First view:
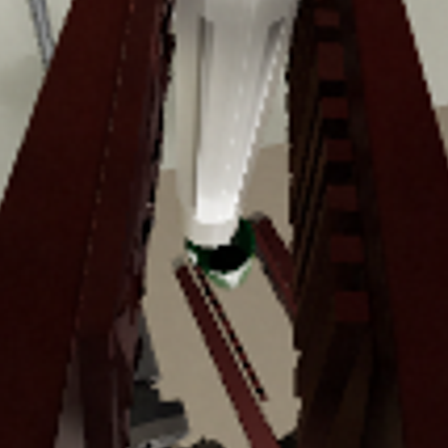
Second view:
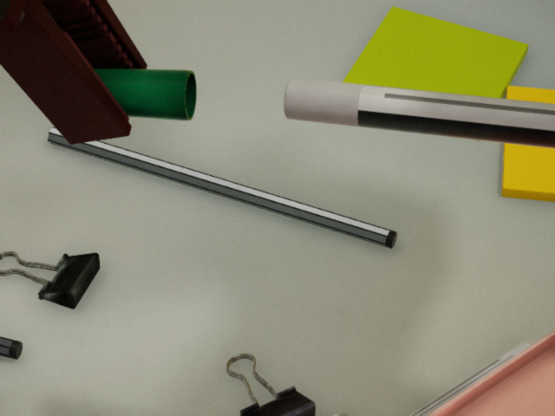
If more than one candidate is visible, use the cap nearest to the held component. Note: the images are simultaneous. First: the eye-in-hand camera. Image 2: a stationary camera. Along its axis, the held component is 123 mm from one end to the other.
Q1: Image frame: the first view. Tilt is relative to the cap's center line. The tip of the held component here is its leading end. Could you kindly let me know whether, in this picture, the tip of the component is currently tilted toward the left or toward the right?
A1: The tip is tilted toward the left.
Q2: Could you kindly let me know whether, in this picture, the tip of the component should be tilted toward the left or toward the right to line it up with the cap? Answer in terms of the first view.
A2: The tip should be tilted toward the right.
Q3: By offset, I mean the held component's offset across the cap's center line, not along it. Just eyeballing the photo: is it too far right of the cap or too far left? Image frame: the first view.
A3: It's too far left.
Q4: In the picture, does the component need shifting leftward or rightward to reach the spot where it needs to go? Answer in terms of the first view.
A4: It needs shifting rightward.
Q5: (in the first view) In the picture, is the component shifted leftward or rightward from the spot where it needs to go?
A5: It's shifted leftward.
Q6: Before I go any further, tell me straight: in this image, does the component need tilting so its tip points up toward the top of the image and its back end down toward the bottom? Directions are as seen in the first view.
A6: Yes
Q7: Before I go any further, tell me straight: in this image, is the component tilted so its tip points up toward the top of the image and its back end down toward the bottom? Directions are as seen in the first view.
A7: No
